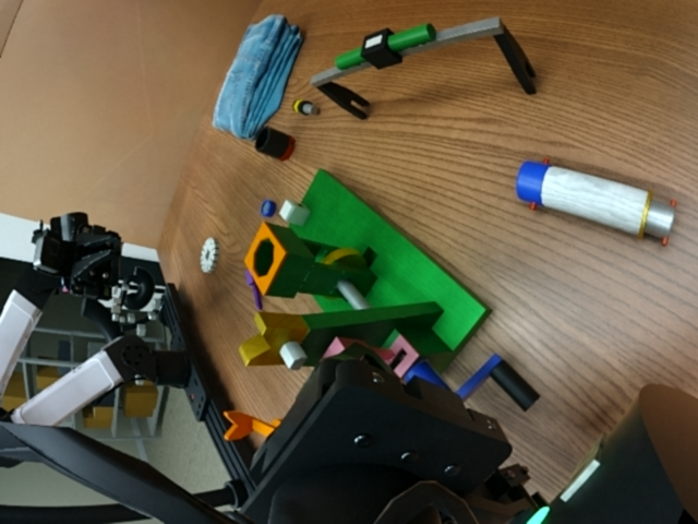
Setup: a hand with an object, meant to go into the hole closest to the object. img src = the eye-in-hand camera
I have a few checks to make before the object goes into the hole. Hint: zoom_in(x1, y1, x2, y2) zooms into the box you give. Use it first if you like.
zoom_in(330, 320, 440, 430)
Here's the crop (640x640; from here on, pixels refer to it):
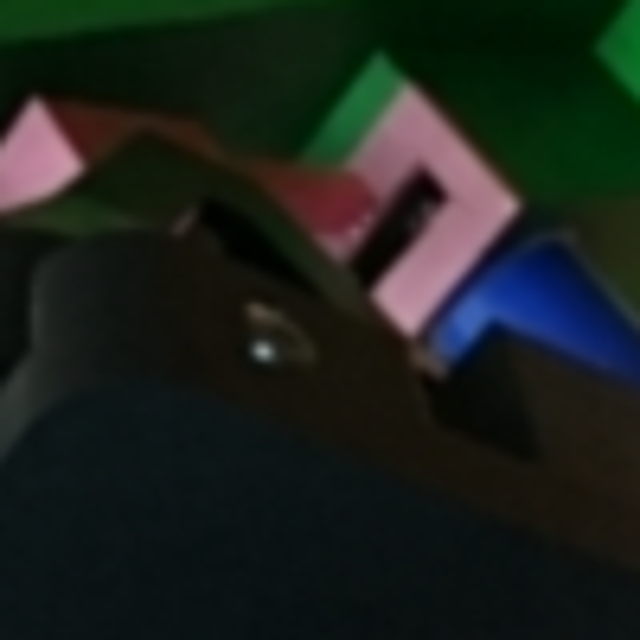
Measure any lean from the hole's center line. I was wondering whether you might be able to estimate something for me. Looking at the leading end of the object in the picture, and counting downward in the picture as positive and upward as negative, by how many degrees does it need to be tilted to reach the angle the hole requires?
-7.4°
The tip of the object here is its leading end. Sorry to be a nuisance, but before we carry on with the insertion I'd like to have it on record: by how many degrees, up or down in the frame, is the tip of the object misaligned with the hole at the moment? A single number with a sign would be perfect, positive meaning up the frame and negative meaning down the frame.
-7.4°
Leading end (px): [327, 250]
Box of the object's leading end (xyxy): [270, 175, 386, 323]
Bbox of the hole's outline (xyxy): [318, 161, 449, 322]
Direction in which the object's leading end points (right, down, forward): [0.73, 0.26, 0.63]
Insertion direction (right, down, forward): [0.70, 0.15, 0.70]
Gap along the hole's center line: 10.9 mm
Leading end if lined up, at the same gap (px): [323, 250]
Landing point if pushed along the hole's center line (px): [386, 244]
